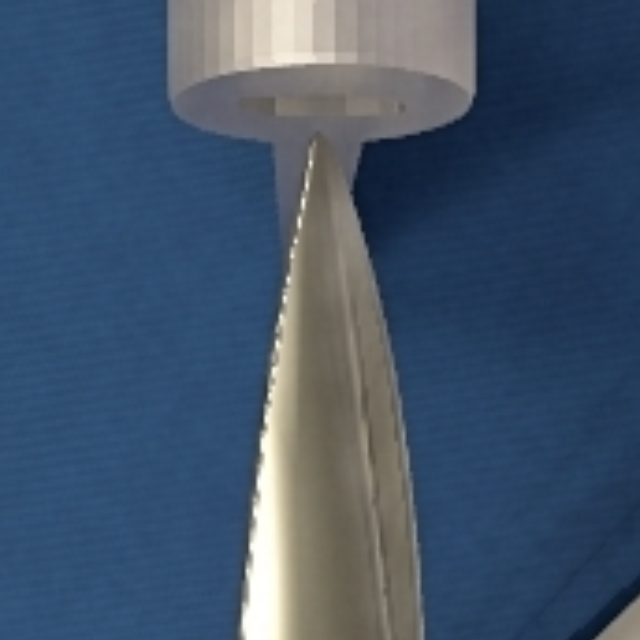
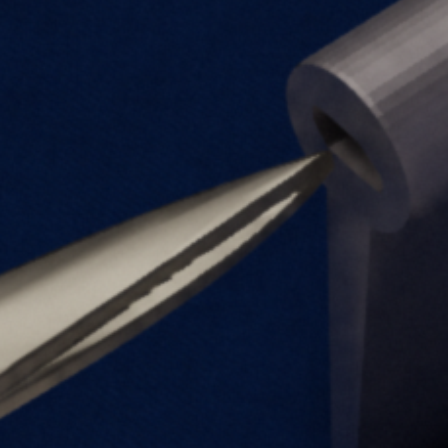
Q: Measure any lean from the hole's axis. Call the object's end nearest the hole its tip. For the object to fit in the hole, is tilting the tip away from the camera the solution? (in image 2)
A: No
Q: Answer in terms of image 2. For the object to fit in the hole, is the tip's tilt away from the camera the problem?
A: Yes
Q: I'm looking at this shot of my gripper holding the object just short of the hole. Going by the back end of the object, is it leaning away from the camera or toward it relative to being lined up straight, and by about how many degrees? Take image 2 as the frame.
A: Toward the camera, 5°
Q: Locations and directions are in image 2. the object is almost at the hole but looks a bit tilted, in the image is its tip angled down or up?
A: its tip is angled down.
